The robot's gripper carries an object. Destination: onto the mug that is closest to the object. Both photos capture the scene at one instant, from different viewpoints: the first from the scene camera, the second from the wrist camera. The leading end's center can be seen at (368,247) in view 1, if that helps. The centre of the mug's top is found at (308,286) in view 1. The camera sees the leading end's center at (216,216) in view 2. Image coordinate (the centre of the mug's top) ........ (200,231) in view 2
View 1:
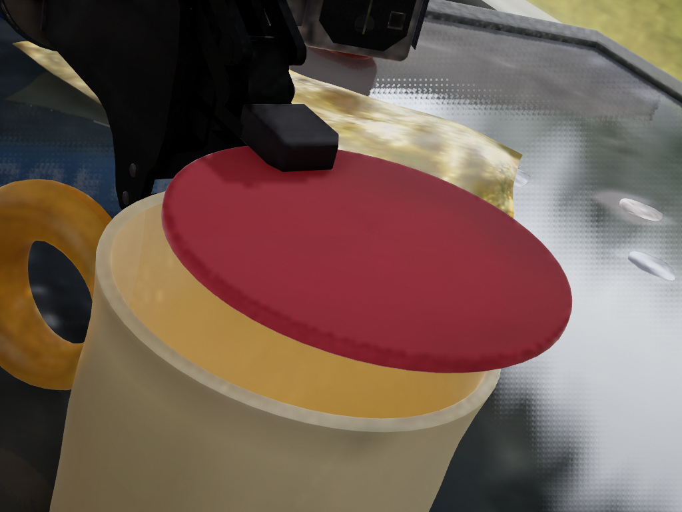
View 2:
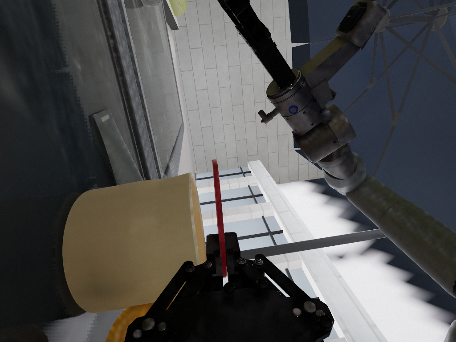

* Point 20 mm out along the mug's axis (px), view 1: (334,208)
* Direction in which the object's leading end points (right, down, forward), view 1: [-0.24, 0.85, 0.46]
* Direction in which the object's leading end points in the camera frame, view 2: [-0.99, 0.08, -0.06]
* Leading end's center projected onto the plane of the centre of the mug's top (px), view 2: (199,219)
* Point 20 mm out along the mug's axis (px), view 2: (226,227)
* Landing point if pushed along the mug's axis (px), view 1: (348,300)
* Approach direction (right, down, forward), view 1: [-0.30, 0.84, 0.45]
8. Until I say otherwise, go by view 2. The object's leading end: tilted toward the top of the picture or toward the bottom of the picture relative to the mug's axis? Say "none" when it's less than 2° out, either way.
Up
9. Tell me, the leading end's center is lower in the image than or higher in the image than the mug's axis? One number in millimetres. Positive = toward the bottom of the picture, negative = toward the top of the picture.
-9.6
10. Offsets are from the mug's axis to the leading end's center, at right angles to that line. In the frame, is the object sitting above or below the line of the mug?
Above
